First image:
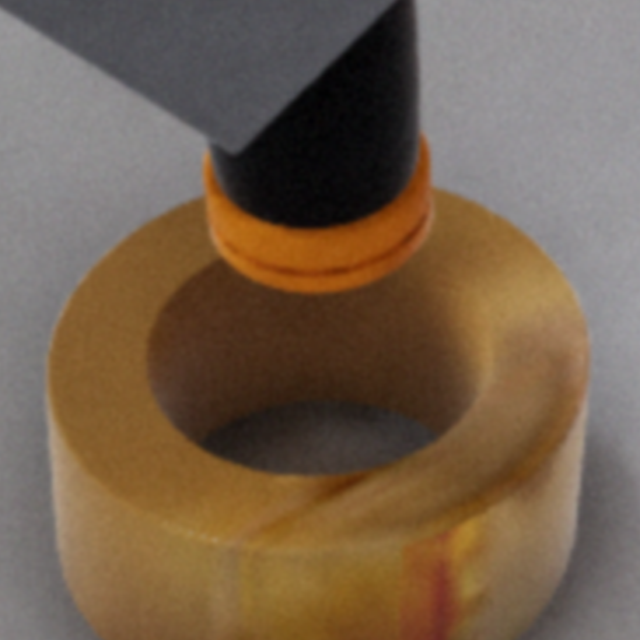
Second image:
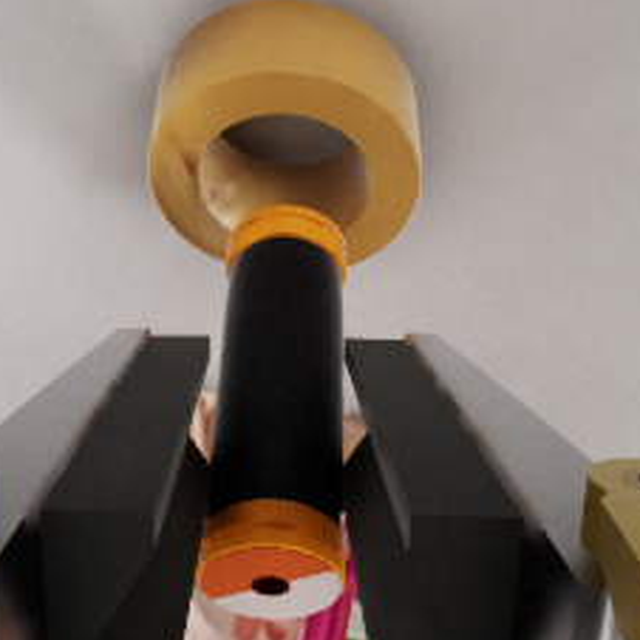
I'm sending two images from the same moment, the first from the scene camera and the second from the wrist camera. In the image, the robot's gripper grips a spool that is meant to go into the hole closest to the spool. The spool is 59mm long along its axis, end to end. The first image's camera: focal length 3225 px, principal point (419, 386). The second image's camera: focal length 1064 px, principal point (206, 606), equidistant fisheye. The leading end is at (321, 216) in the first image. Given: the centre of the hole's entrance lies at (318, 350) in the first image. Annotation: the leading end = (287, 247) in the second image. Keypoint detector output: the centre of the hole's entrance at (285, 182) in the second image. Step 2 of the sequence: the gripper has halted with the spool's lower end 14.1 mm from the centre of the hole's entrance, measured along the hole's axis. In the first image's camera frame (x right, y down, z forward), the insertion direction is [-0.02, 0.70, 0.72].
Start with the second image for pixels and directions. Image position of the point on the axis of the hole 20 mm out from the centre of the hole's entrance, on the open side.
(281, 273)
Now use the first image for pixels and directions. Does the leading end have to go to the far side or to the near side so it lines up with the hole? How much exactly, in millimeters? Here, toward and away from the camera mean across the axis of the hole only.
1 mm to the near side
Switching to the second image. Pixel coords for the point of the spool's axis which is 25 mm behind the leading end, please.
(281, 370)
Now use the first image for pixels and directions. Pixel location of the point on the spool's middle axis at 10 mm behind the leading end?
(312, 122)
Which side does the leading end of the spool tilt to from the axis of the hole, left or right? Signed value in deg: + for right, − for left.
3
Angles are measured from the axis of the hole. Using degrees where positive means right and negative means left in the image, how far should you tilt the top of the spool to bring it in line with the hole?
3°
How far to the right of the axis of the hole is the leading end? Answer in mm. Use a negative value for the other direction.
0
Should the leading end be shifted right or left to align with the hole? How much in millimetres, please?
0 mm
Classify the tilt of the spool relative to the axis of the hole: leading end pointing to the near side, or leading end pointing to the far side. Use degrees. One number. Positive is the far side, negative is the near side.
2
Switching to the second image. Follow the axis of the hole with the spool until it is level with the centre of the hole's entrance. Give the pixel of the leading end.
(289, 185)
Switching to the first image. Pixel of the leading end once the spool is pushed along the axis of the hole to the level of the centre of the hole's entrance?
(322, 343)
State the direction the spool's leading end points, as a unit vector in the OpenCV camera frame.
[0.04, 0.68, 0.74]
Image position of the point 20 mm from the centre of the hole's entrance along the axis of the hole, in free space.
(317, 166)
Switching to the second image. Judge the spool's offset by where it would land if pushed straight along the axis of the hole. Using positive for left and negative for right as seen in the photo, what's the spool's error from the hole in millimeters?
-1 mm
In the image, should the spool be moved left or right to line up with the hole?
Left
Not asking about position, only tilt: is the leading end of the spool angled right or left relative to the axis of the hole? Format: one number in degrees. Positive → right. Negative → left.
0
